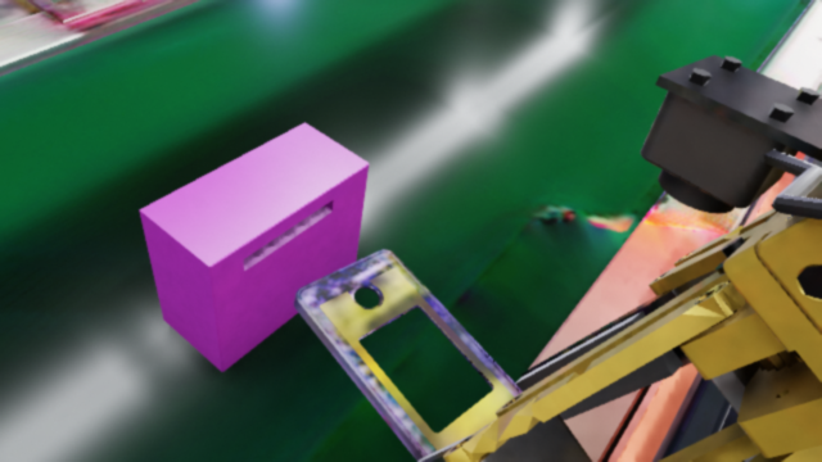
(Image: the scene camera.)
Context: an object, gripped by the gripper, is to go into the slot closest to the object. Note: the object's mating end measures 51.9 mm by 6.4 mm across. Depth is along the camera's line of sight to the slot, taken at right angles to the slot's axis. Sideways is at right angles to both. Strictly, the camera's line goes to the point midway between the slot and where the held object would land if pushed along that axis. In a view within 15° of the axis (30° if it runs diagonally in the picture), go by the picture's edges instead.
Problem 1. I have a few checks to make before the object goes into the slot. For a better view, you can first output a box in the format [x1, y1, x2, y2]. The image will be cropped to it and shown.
[190, 2, 650, 462]
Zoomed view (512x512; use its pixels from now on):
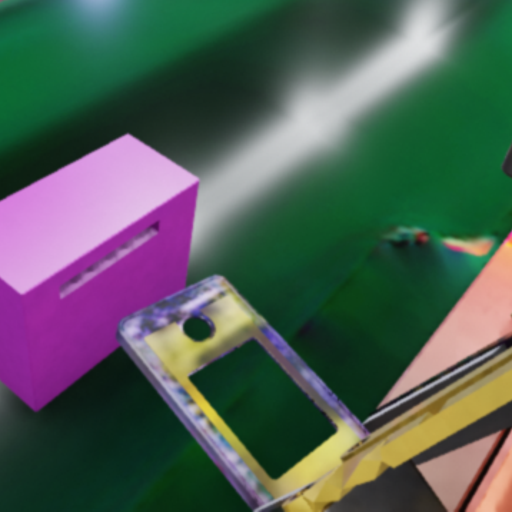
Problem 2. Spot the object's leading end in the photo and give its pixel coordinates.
(168, 300)
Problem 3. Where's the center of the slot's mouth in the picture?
(112, 257)
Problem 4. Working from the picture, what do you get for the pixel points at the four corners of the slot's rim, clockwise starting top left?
(59, 286), (159, 219), (158, 232), (60, 299)
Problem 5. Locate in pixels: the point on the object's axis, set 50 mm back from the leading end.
(254, 398)
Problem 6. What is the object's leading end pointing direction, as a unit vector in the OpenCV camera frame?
[-0.64, -0.66, 0.38]
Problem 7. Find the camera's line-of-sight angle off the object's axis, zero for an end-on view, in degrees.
65.8°
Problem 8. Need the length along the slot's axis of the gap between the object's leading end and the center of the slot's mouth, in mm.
30.1 mm
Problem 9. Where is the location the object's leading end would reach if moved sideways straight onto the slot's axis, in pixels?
(169, 299)
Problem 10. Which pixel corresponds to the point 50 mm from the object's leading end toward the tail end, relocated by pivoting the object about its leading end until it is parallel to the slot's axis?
(273, 377)
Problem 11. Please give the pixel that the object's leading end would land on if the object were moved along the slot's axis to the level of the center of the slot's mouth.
(111, 258)
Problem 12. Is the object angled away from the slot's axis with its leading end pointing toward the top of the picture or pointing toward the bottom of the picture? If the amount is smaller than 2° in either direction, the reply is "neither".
up
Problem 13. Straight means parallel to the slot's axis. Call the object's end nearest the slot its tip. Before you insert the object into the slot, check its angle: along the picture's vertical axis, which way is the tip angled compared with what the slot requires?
Up
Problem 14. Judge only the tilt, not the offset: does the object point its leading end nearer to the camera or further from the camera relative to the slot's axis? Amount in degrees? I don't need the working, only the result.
further, 0.9°
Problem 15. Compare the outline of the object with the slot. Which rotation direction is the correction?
Counterclockwise
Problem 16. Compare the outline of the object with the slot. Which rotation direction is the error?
Clockwise
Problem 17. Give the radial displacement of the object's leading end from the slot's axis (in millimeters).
0.5 mm
